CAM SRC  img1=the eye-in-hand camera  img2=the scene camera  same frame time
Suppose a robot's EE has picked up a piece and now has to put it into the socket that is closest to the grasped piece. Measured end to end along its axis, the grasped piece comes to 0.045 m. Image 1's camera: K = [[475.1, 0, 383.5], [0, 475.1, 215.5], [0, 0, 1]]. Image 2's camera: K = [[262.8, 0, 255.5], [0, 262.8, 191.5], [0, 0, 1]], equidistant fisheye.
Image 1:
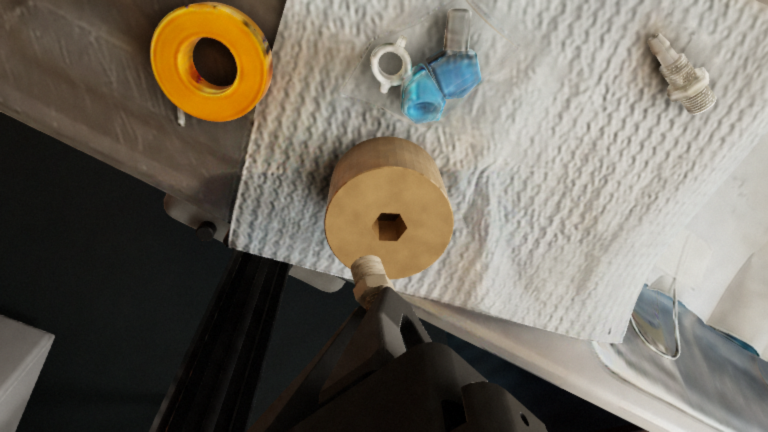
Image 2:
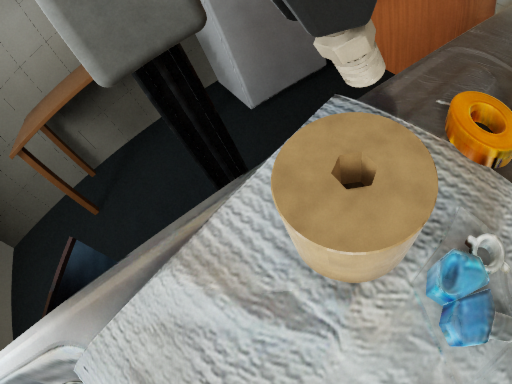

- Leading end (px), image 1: (365, 264)
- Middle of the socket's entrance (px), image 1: (389, 227)
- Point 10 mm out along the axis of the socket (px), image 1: (390, 237)
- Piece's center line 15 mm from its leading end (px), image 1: (375, 293)
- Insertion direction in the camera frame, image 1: [-0.03, -0.47, 0.88]
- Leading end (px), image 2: (364, 71)
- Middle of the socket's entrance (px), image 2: (354, 169)
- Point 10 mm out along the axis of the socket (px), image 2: (354, 151)
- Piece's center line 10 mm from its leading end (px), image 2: (351, 47)
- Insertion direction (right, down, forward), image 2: [0.30, 0.52, 0.80]
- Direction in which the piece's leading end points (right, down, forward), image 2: [0.62, 0.35, 0.71]
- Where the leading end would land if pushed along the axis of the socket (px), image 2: (364, 147)
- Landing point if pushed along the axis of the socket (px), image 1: (365, 225)
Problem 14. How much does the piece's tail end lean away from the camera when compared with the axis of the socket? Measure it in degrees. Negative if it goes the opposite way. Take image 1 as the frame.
+17
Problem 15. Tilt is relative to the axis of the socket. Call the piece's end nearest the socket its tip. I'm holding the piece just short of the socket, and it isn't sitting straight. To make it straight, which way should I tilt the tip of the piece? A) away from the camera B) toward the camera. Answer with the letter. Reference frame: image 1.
A
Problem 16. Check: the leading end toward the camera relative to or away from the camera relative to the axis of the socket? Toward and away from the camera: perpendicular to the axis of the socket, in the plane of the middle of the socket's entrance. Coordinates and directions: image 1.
Toward
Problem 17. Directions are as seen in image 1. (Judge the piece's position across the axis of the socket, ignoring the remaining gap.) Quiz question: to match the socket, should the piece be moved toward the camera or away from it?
Away from it
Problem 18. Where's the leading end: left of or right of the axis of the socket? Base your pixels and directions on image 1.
Left
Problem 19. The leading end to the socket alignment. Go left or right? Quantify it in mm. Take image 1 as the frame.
Right, 11.2 mm
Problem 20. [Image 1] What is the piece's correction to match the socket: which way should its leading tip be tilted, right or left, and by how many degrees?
Right, 14 degrees
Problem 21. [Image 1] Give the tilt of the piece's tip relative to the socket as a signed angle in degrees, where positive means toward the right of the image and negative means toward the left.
-14°
